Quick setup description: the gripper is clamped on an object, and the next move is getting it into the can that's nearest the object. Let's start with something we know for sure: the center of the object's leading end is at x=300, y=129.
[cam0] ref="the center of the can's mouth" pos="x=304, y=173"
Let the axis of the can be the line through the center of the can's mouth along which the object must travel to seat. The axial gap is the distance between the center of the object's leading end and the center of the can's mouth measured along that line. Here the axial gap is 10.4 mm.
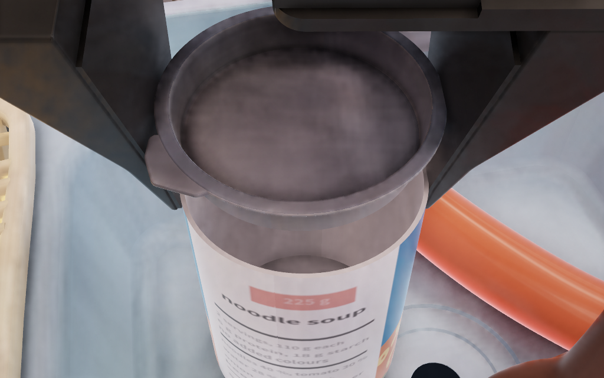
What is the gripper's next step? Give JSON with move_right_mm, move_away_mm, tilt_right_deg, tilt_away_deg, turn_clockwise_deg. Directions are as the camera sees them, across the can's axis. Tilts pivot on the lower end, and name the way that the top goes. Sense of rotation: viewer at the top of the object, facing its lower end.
{"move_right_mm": 0.8, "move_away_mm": -5.1, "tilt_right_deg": 0, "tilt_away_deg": 5, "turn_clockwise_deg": 0}
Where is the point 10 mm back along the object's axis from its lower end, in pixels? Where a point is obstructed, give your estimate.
x=300, y=99
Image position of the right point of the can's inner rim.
x=424, y=173
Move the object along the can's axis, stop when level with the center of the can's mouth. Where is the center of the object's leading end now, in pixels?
x=300, y=159
